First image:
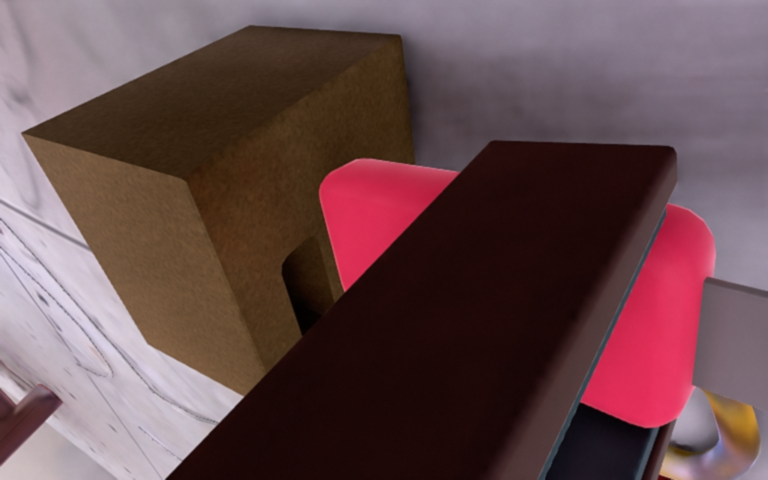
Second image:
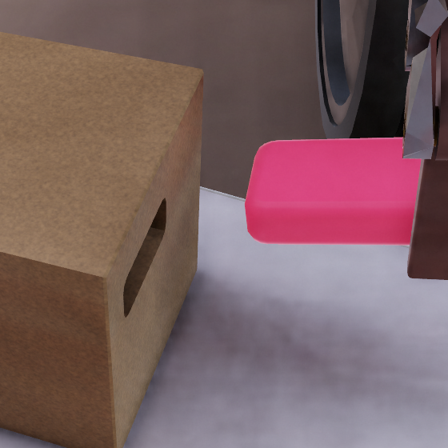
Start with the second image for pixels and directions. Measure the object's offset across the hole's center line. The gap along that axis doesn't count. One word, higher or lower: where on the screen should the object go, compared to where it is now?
lower
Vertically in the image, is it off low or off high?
High
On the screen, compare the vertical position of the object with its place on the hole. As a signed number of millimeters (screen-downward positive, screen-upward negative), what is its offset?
-19.2 mm
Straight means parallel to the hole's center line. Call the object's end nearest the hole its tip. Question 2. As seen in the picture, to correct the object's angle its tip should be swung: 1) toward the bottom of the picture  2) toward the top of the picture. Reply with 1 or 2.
2
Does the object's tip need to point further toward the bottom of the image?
No
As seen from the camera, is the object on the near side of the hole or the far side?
far
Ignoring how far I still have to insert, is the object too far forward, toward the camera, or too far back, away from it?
It's too far back.
